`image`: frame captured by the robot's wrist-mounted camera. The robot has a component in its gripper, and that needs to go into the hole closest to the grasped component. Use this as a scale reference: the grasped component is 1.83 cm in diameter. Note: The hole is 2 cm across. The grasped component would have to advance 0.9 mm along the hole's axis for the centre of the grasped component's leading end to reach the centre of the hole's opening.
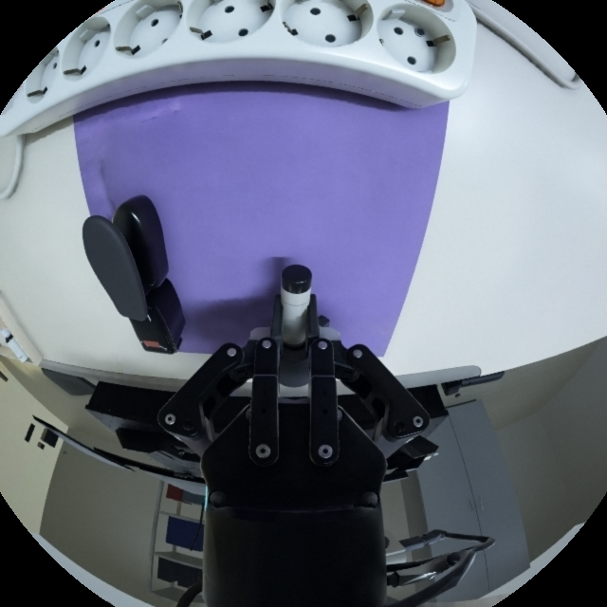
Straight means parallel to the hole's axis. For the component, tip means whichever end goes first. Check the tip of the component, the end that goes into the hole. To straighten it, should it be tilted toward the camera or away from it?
Toward the camera
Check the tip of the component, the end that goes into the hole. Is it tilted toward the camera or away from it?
Away from it
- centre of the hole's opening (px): [294, 340]
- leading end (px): [293, 337]
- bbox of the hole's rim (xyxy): [281, 331, 308, 350]
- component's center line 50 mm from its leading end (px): [296, 285]
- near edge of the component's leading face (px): [293, 347]
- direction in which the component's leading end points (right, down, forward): [-0.06, 0.72, 0.69]
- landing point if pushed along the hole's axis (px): [293, 338]
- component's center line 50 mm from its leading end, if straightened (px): [295, 281]
